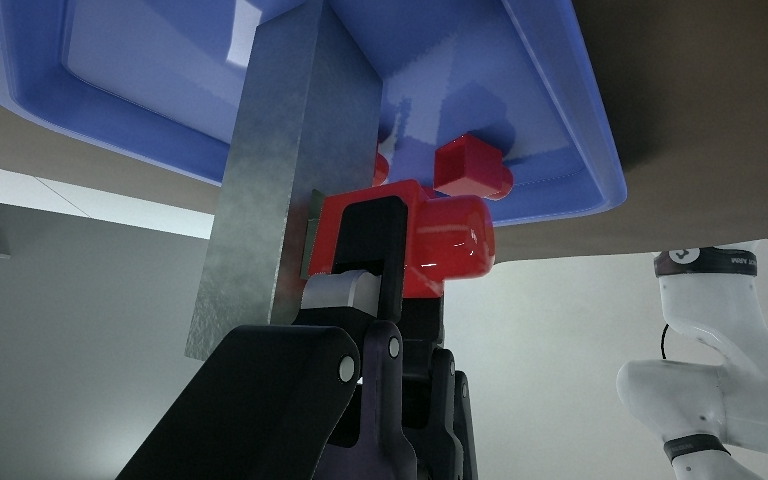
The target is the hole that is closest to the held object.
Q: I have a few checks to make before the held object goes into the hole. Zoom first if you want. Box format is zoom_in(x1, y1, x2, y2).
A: zoom_in(260, 80, 560, 380)
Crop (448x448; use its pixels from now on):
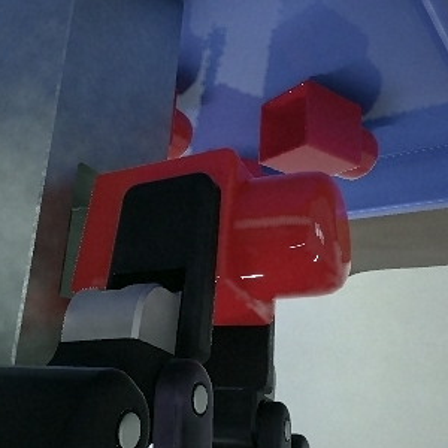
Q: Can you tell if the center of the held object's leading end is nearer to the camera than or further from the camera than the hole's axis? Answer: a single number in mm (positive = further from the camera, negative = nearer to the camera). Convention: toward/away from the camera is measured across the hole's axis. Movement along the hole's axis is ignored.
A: 0.1
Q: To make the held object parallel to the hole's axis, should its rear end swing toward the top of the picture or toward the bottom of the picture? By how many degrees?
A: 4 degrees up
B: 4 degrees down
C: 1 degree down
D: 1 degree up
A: B
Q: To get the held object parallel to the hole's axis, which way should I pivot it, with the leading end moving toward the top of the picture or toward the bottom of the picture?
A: Up
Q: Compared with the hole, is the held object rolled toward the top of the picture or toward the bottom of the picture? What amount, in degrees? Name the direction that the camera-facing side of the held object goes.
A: 10 degrees up
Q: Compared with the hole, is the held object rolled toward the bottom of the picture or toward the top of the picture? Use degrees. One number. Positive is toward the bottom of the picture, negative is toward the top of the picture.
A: -10
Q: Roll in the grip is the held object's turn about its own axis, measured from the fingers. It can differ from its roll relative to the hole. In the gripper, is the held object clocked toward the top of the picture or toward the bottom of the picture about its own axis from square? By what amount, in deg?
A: 0 degrees
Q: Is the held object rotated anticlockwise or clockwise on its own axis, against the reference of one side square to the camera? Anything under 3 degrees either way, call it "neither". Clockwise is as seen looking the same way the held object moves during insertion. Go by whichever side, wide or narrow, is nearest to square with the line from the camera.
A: Clockwise
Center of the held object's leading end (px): (121, 254)
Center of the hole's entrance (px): (110, 242)
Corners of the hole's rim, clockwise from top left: (78, 160), (149, 202), (137, 311), (57, 296)
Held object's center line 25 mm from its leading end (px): (205, 245)
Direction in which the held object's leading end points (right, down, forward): [-0.87, 0.10, 0.48]
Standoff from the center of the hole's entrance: 3.5 mm
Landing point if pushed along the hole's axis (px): (110, 254)
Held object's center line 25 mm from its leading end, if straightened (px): (206, 252)
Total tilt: 4 degrees
